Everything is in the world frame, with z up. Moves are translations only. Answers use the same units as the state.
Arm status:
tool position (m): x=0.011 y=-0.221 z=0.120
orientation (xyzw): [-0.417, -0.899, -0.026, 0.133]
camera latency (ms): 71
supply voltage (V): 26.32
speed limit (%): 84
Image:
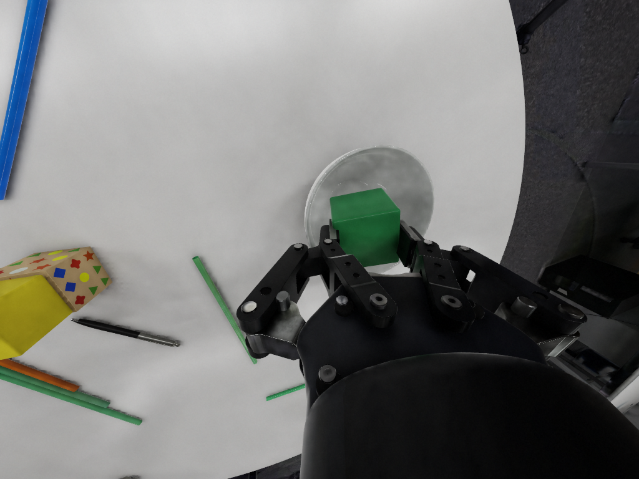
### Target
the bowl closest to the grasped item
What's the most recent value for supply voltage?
26.32 V
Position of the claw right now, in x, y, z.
x=0.011 y=-0.221 z=0.120
